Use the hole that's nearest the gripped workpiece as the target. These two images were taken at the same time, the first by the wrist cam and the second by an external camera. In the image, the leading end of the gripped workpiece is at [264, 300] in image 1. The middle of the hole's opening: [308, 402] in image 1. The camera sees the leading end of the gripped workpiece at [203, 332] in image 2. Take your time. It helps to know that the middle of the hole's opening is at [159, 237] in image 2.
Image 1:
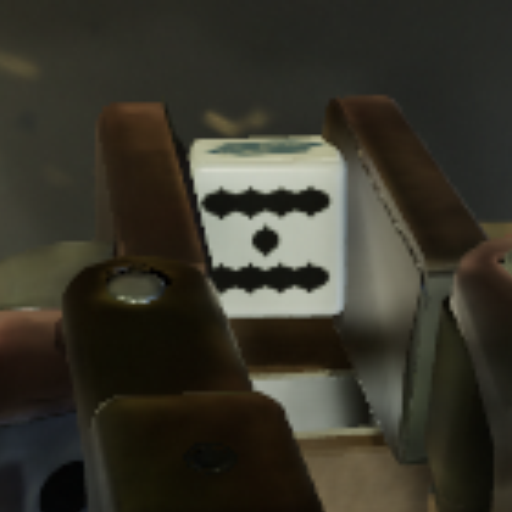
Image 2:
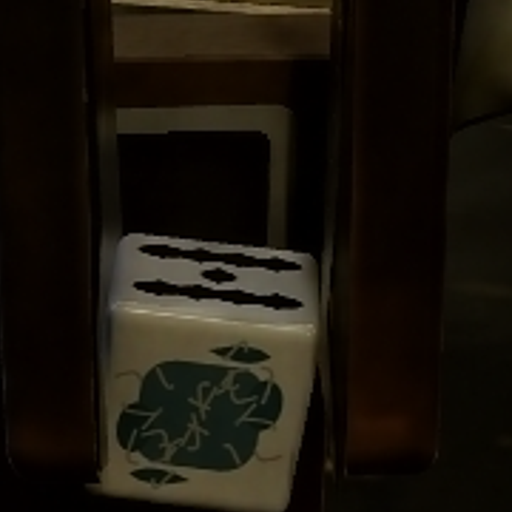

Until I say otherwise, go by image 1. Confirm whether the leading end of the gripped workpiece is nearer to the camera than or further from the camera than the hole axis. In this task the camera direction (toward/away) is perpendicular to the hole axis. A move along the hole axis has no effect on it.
Further

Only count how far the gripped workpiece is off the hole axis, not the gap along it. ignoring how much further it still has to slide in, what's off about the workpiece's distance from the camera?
it's too far

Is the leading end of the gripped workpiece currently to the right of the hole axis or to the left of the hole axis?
Left

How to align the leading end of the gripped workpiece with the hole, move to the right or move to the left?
Right

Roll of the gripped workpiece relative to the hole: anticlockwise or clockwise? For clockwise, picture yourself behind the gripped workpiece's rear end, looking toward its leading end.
Clockwise

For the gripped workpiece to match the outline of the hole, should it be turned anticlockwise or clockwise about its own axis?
Anticlockwise

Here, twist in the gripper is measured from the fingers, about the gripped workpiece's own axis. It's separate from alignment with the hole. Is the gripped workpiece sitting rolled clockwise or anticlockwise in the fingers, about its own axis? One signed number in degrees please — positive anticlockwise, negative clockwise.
-9.7
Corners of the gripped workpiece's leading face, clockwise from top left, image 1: [190, 282], [337, 280], [345, 318], [184, 320]
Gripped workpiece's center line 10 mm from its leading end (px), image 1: [264, 204]
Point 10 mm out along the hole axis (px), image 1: [309, 307]
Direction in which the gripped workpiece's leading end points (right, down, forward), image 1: [0.03, 1.00, 0.01]
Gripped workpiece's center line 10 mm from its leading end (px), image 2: [201, 384]
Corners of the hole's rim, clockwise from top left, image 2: [51, 131], [271, 130], [265, 339], [55, 337]
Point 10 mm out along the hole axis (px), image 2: [154, 283]
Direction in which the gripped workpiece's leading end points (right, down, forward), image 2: [0.14, -0.48, 0.86]
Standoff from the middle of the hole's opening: 0.010 m
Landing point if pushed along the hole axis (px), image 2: [206, 285]
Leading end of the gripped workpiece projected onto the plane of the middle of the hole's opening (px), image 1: [263, 392]
